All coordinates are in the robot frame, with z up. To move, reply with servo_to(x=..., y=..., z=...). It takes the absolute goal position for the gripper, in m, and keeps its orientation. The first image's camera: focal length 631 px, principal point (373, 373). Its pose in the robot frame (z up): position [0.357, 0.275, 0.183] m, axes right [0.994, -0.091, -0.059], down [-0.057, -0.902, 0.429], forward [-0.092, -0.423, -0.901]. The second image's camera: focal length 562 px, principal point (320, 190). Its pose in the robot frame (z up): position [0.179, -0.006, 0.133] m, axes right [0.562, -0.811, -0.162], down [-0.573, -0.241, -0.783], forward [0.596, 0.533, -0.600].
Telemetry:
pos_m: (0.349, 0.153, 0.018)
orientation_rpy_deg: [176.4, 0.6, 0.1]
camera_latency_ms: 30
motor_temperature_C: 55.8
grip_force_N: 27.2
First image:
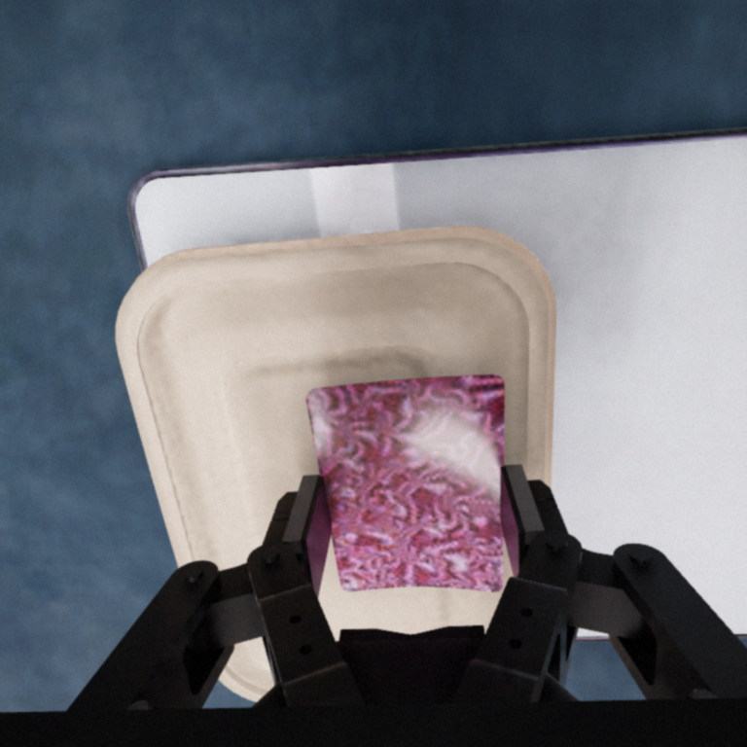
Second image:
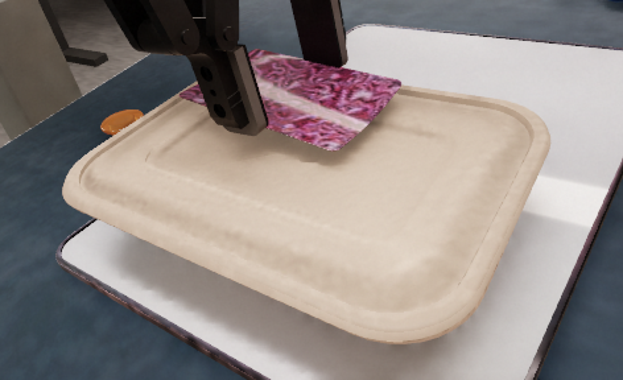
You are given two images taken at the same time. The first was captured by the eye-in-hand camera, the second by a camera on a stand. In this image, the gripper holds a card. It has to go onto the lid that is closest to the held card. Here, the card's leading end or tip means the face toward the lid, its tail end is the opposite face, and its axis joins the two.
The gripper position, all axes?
(0.349, 0.153, 0.018)

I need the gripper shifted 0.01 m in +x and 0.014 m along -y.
servo_to(x=0.359, y=0.139, z=0.018)

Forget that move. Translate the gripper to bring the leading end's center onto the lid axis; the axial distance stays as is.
servo_to(x=0.324, y=0.134, z=0.018)
